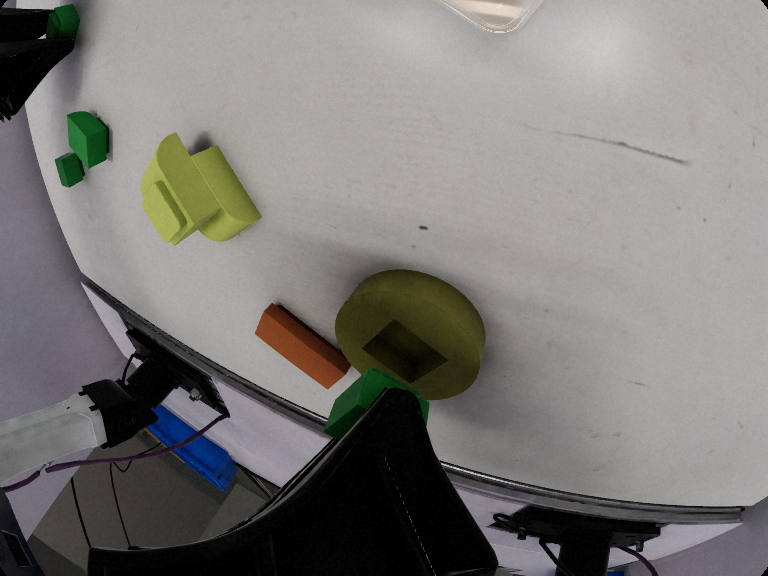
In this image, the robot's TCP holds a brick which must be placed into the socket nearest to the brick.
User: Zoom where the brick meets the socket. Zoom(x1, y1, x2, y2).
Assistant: zoom(310, 250, 480, 420)
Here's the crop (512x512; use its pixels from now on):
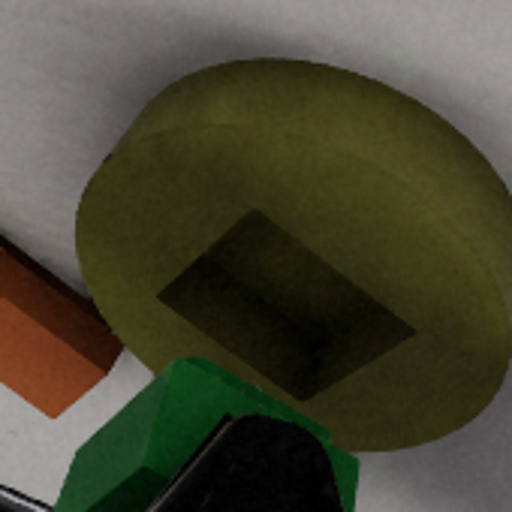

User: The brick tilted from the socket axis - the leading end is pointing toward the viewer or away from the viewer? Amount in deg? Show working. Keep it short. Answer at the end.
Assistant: If it were straight, the brick would be seen about 59° from end-on
It's seen about 53° from end-on
Its tail end leans 59 - 53 = 6° toward the viewer, so its leading end points away from the viewer
So: 6° away

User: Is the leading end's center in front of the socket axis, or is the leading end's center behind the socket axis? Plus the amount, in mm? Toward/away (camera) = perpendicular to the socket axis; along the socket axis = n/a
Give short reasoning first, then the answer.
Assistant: Leading end at (219, 432), socket at (280, 314)
Gap along the axis ≈ 22.1 mm
Pushed straight in, it lands at (269, 329)
Its miss has a component of 17.8 px away from the viewer
Scale that way ≈ 3.71 px/mm
Offset = 17.8 / 3.71 = 4.8 mm
So: 4.8 mm behind

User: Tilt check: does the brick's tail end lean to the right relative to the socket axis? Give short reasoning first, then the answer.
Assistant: Leading end at (219, 432)
10 mm back along its center line: (205, 483)
If it were straight, that would be at (194, 483)
The difference has a component of 10.7 px to the right
At about 6.81 px/mm, that's 10.7 / 6.81 = 1.6 mm
Its tail end leans asin(1.6 / 10) = 9° that way, so its leading end points to the left
So: Yes

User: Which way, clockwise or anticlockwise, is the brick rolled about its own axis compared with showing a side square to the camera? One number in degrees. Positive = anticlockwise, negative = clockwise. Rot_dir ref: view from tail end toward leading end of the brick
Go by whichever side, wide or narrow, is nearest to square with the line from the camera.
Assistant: -24

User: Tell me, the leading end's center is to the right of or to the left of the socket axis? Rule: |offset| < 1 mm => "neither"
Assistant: neither
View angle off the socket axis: 52°
